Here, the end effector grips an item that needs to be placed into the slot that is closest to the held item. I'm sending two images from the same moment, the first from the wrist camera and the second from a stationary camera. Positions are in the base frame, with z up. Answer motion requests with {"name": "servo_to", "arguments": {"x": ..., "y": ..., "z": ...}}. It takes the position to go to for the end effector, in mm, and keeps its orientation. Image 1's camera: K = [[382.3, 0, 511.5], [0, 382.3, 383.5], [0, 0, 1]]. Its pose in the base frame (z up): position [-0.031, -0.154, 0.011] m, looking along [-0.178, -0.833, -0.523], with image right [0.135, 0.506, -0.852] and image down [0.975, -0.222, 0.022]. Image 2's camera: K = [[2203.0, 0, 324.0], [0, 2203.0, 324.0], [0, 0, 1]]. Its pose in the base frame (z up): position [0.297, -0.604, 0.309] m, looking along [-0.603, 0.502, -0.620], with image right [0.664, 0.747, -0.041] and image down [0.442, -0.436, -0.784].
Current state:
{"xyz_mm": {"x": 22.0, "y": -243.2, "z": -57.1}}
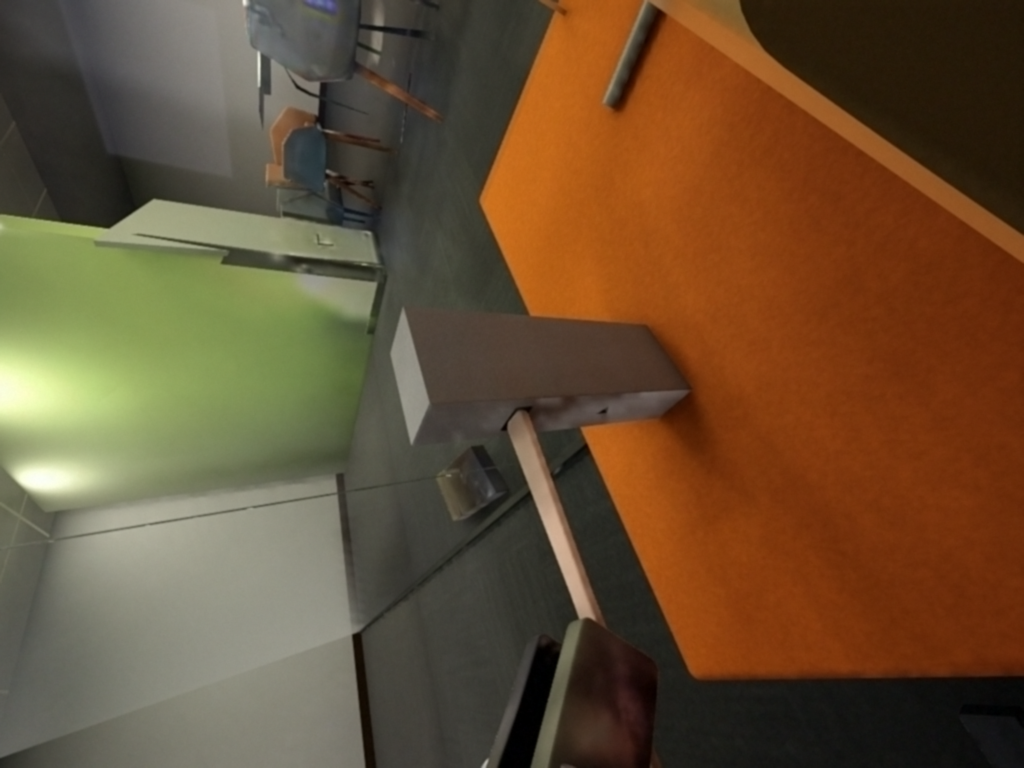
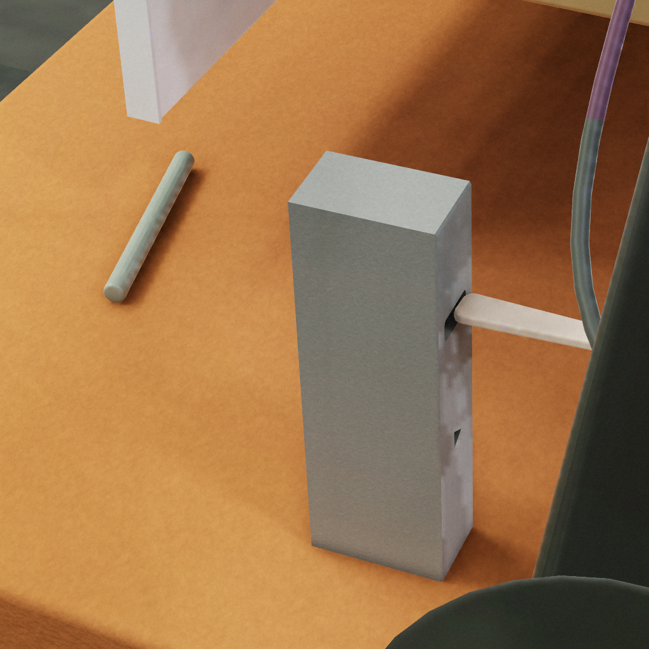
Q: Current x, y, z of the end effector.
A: {"x": 22.0, "y": -243.2, "z": -57.1}

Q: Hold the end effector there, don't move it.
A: {"name": "servo_to", "arguments": {"x": 22.0, "y": -243.2, "z": -57.1}}

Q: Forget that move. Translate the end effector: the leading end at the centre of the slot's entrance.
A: {"name": "servo_to", "arguments": {"x": 22.9, "y": -245.4, "z": -58.6}}
